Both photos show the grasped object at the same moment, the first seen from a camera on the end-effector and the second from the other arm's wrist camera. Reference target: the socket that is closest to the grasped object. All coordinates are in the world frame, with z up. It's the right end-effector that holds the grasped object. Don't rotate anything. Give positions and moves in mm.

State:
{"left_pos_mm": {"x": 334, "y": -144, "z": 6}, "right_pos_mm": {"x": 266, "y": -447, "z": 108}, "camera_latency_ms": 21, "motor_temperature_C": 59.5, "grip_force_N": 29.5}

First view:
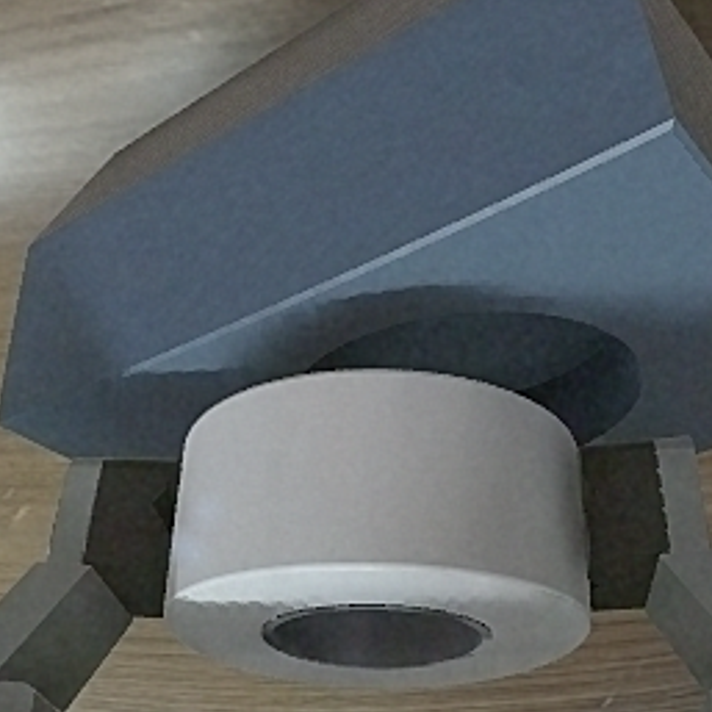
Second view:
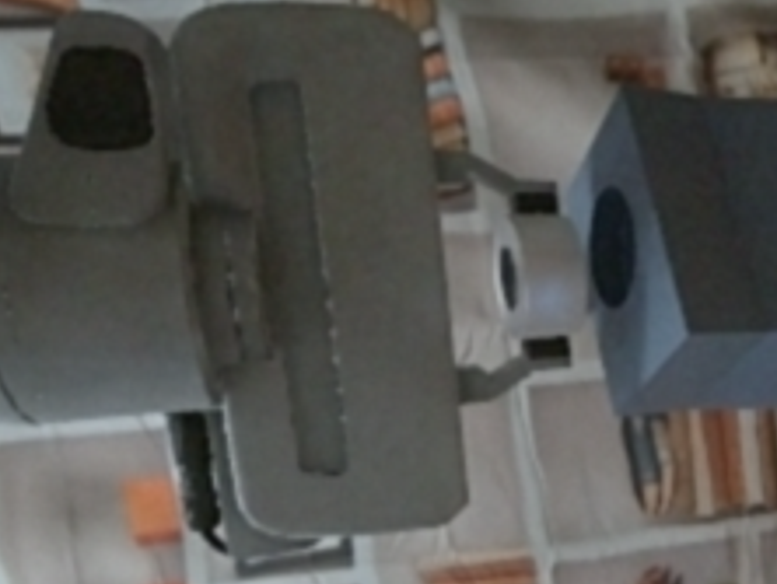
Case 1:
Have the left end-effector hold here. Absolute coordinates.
{"x": 334, "y": -144, "z": 6}
